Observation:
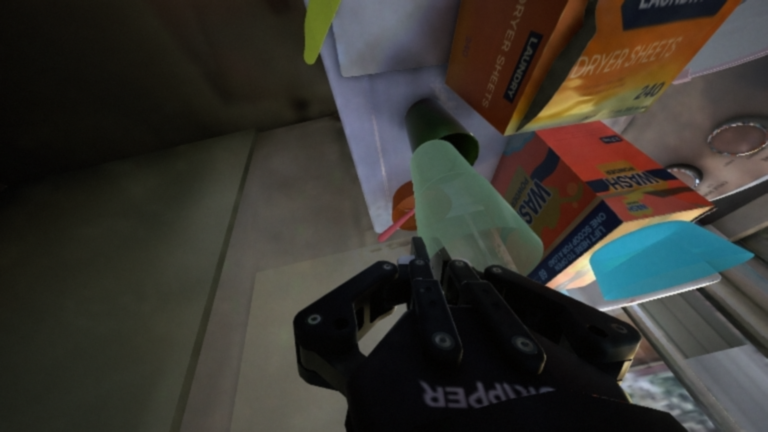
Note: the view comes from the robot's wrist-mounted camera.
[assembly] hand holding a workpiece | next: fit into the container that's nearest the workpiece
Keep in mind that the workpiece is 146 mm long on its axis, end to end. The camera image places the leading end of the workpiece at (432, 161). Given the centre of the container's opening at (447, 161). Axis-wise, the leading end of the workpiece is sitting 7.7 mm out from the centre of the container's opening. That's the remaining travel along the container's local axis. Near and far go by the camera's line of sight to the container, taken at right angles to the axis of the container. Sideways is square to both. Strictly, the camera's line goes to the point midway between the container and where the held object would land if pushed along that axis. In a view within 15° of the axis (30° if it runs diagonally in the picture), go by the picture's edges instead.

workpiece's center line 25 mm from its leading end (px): (438, 172)
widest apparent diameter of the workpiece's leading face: 48 px
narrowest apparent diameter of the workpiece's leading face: 39 px

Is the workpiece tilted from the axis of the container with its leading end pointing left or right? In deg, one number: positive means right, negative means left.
0

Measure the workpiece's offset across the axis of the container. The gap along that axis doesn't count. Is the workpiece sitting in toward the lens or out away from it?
in

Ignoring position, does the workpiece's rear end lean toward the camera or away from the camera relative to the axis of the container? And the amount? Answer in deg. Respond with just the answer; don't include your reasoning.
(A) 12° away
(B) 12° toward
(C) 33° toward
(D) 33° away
B

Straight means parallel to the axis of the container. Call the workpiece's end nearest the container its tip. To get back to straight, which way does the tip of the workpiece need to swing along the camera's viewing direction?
Toward the camera

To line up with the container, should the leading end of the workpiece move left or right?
right

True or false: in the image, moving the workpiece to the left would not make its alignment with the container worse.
False
